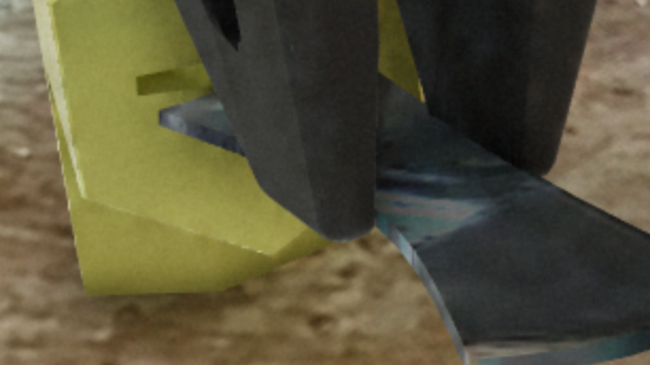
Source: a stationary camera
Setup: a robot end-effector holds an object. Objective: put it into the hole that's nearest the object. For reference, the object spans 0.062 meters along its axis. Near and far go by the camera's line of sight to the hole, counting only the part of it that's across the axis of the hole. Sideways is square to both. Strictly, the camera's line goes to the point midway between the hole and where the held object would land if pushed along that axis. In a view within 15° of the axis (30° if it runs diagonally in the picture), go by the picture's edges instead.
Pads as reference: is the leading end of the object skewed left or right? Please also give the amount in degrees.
left, 1 deg
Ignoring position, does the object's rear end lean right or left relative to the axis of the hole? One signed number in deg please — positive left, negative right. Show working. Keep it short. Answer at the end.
Leading end at (254, 86)
50 mm back along its center line: (541, 280)
If it were straight, that would be at (385, 303)
The difference has a component of 147.1 px right
At about 15.5 px/mm, that's 147.1 / 15.5 = 9.5 mm
Its rear end leans asin(9.5 / 50) = 11° that way, so its leading end points left
Answer: -11
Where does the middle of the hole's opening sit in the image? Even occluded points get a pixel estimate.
(243, 67)
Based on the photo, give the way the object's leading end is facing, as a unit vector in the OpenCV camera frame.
[-0.42, -0.19, 0.89]
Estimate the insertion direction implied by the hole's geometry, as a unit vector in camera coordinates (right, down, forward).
[-0.21, -0.21, 0.95]
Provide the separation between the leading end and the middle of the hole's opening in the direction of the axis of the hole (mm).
5.7 mm
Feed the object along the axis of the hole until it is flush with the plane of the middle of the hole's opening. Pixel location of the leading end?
(243, 68)
